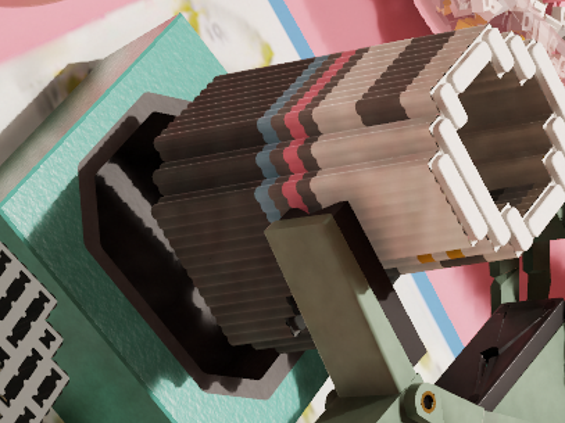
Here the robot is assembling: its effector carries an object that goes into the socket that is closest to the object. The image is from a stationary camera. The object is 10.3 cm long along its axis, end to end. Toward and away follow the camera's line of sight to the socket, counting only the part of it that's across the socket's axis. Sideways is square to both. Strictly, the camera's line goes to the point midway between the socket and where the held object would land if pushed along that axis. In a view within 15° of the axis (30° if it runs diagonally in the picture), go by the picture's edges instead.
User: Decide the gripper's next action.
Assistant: Tilt the object's rear end 12.0 deg up in the image, pivoting on its leading end. Shift the object 3 mm down in the image and 3 mm toward the camera. Then slide it straight in.

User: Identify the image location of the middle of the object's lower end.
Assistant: (249, 215)

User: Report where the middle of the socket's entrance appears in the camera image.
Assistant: (206, 245)

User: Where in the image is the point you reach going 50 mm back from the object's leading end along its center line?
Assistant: (376, 195)

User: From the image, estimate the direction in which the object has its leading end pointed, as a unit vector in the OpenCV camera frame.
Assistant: [-0.69, 0.06, 0.72]

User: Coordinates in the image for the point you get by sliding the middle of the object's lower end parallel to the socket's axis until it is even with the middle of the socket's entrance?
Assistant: (208, 235)
